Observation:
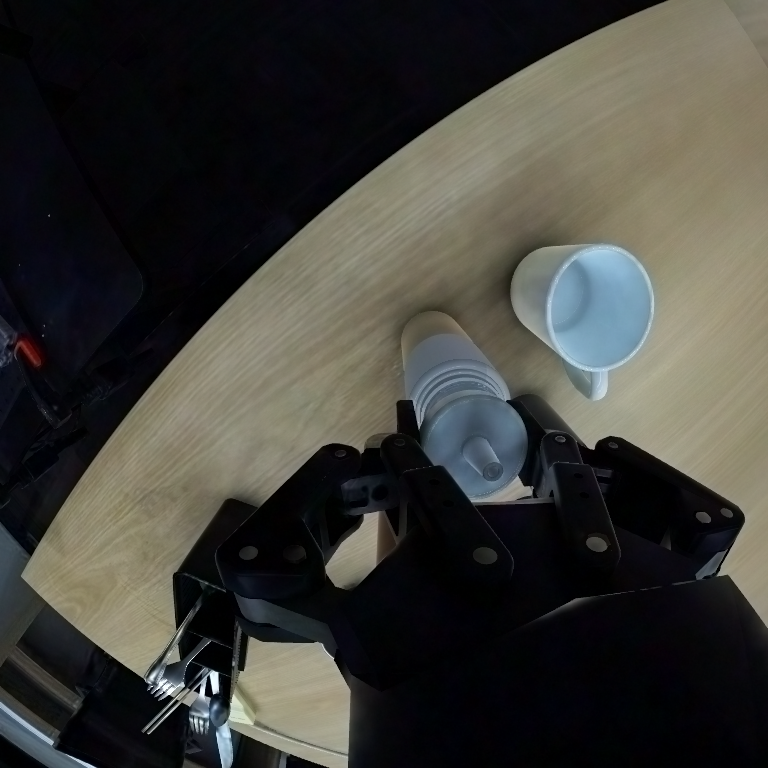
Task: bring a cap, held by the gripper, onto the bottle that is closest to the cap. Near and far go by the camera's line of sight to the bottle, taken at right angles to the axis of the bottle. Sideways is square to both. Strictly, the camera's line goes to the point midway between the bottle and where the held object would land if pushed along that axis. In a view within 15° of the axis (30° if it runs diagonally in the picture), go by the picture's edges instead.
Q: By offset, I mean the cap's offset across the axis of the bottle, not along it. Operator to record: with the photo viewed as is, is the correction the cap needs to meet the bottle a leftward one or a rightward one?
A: Rightward

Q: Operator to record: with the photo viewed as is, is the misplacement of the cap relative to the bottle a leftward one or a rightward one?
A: Leftward

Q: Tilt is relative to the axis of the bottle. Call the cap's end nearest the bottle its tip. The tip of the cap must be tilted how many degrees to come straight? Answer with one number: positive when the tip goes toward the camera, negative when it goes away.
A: +11°

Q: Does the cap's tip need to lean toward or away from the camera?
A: It needs to lean toward the camera.

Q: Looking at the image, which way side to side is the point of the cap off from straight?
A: Left

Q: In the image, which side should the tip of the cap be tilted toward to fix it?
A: Right

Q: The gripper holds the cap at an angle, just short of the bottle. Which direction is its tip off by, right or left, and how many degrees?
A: Left, 6 degrees

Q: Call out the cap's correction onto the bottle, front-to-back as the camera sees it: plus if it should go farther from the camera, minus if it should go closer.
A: +2.5 mm
